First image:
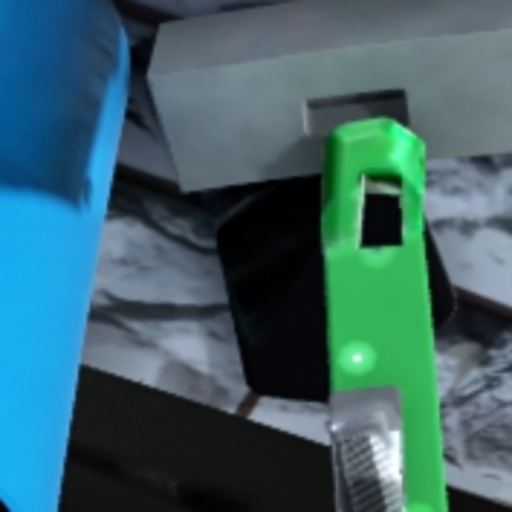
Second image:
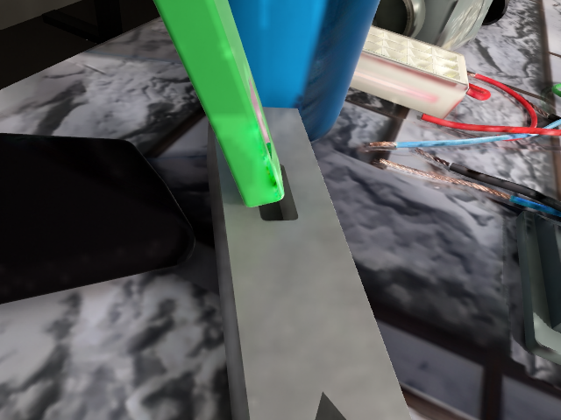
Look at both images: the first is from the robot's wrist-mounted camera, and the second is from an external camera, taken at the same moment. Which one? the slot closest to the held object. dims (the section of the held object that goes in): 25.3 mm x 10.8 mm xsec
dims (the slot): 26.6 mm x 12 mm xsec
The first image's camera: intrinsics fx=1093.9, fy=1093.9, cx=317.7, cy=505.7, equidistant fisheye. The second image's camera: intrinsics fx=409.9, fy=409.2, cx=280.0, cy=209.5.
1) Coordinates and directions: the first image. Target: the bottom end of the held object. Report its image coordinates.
(370, 126)
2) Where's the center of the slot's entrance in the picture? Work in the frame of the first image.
(355, 113)
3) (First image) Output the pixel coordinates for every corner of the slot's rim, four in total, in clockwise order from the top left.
(299, 100), (405, 87), (410, 127), (307, 139)
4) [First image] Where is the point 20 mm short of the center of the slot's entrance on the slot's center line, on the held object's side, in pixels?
(357, 157)
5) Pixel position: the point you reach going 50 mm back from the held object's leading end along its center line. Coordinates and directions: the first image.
(378, 305)
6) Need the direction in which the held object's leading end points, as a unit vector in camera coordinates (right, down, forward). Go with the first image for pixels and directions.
[-0.02, -0.97, 0.24]
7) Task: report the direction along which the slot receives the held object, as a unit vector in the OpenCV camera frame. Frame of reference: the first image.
[0.00, -0.80, 0.61]
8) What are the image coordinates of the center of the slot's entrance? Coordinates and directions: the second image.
(273, 190)
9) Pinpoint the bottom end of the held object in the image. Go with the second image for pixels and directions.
(267, 191)
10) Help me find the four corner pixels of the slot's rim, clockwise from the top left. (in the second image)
(249, 163), (283, 163), (299, 220), (261, 221)
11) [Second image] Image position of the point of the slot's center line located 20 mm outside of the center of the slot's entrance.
(283, 141)
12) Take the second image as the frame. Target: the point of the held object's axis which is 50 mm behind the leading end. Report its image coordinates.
(211, 43)
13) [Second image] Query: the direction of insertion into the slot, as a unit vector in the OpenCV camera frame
[-0.17, 0.68, 0.72]
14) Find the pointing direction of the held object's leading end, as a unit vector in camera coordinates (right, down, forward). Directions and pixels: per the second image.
[0.24, 0.65, 0.73]
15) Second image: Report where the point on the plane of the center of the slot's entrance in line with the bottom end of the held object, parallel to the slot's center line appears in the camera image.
(266, 197)
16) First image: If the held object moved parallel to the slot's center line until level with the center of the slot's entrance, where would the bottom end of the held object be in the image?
(370, 121)
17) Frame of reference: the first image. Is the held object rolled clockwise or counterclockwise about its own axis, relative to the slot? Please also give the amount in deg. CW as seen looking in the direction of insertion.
Clockwise, 6°
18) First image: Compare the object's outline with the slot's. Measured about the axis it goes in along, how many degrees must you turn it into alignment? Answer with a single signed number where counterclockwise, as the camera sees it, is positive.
+6 degrees
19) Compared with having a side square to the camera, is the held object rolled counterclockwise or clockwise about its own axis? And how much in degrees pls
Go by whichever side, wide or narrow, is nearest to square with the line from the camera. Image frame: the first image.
Clockwise, 1°
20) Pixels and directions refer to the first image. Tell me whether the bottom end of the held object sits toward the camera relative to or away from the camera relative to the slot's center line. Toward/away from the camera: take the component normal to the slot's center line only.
Away
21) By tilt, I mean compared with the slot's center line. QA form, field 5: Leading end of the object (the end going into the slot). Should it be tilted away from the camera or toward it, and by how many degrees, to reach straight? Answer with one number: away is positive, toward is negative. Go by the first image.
23°
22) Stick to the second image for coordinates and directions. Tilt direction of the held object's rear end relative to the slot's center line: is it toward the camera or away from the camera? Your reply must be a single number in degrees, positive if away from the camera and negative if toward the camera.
-5
